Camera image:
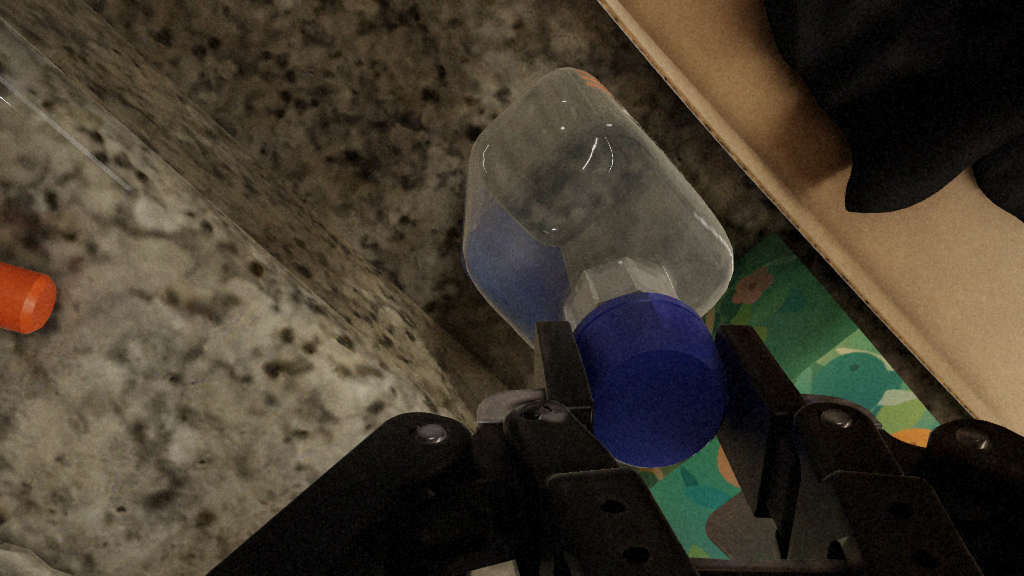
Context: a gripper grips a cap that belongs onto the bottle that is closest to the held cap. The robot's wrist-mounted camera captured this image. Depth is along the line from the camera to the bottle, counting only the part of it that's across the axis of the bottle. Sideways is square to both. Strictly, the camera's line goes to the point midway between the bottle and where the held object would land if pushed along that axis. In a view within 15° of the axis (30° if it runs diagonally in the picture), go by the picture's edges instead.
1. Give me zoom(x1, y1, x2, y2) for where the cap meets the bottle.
zoom(520, 250, 760, 490)
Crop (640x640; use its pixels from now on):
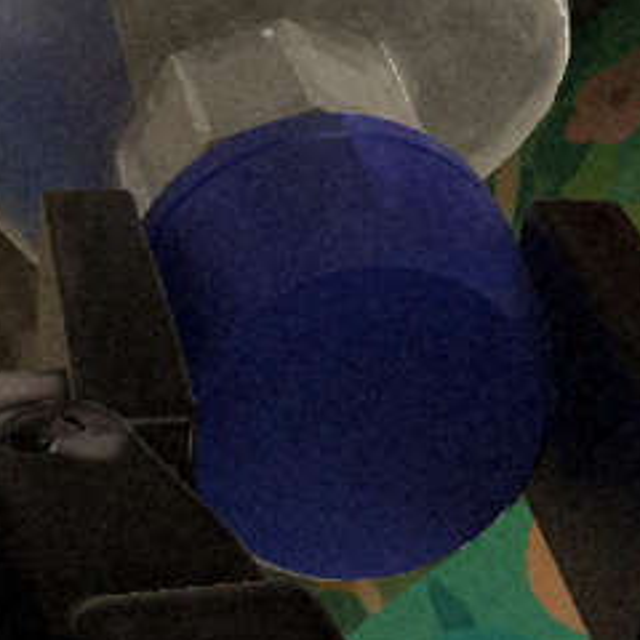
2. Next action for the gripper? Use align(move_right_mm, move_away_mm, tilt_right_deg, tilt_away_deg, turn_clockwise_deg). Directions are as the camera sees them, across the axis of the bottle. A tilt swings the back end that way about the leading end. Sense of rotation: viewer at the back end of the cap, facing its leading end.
align(0.4, -3.6, 0, 1, 0)
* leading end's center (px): [314, 294]
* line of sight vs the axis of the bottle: 27 deg
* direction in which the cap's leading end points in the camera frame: [-0.03, -0.35, 0.94]
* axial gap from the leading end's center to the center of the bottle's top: 2.2 mm
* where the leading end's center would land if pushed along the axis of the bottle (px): [309, 282]
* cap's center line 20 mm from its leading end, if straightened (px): [365, 418]
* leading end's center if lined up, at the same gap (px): [303, 254]
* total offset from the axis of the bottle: 3.6 mm
